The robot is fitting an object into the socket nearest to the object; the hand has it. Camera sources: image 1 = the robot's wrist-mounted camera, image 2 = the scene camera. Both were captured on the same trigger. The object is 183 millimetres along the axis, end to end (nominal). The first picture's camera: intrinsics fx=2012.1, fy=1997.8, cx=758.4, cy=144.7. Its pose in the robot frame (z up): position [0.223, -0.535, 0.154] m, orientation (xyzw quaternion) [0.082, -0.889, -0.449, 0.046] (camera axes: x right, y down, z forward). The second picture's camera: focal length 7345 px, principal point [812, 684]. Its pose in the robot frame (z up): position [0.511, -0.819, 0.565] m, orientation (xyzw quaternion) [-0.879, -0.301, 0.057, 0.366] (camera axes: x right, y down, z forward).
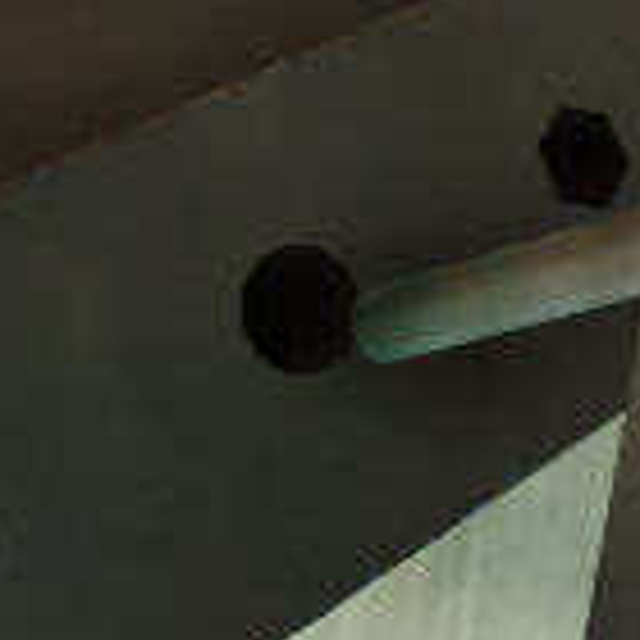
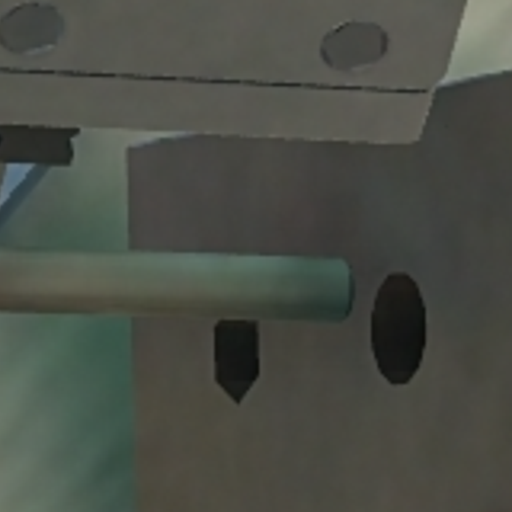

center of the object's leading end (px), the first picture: [374, 327]
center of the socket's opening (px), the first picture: [301, 309]
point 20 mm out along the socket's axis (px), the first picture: [429, 271]
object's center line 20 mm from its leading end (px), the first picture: [551, 277]
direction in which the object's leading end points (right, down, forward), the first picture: [-0.79, 0.25, 0.56]
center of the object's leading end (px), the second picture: [347, 291]
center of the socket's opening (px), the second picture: [398, 328]
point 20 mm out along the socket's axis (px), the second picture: [215, 326]
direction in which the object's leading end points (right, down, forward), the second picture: [0.94, 0.02, 0.33]
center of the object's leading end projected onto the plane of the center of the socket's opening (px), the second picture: [381, 291]
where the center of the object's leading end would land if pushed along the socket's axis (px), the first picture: [352, 333]
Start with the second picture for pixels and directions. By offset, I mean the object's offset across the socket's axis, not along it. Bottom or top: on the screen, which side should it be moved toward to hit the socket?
bottom
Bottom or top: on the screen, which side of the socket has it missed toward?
top
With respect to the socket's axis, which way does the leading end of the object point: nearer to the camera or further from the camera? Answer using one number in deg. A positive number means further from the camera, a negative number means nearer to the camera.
-13
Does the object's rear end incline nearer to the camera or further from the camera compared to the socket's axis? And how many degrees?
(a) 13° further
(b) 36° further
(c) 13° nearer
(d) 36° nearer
a
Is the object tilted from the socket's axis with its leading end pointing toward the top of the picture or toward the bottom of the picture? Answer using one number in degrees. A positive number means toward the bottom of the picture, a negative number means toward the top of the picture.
1
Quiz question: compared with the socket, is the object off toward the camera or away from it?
Away from it
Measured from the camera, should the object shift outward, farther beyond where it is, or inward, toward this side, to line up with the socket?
Inward
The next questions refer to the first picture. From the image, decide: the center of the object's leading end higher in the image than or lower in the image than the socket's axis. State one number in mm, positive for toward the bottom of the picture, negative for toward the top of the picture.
3.1
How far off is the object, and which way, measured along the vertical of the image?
3.1 mm toward the bottom
